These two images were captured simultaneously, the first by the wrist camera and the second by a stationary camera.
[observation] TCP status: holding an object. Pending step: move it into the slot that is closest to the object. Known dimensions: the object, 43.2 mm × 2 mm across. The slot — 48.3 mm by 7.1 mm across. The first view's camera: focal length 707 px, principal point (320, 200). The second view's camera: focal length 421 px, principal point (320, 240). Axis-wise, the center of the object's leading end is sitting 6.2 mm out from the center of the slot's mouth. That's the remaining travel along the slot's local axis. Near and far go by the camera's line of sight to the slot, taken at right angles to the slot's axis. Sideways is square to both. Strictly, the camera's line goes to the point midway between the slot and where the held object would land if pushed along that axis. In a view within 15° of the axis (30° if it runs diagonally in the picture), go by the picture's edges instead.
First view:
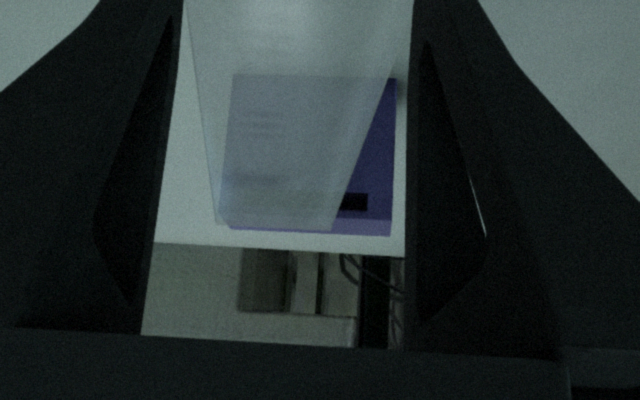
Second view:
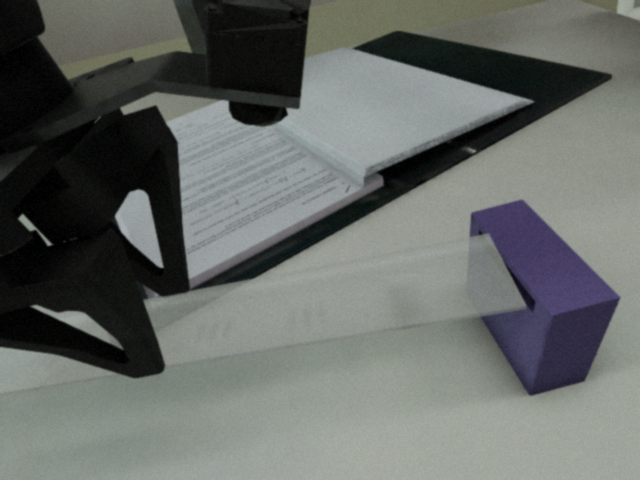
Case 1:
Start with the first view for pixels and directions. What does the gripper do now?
Swing the object's tail end 10 degrees to the left, pivoting on its leading end. Twist it 2 degrees clockwise, as seen from its tail end. Move the object 15.1 mm to the right and 6.4 mm further from the camera. Then guide it straight in.
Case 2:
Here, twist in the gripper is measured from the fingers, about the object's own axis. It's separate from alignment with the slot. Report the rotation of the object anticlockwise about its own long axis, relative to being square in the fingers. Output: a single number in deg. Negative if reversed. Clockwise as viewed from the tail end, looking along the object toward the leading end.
1
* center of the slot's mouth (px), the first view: (305, 199)
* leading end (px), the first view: (273, 225)
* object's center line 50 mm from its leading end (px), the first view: (279, 177)
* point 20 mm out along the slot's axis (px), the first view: (300, 183)
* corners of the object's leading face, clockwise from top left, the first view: (216, 219), (330, 225), (330, 230), (215, 224)
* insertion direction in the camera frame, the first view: [0.07, 0.28, 0.96]
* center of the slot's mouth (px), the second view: (503, 267)
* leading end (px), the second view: (505, 267)
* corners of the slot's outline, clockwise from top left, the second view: (479, 229), (535, 302), (533, 313), (478, 240)
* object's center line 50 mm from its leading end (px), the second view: (384, 289)
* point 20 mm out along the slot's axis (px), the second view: (460, 279)
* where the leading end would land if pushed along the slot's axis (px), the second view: (520, 263)
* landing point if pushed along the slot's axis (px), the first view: (275, 229)
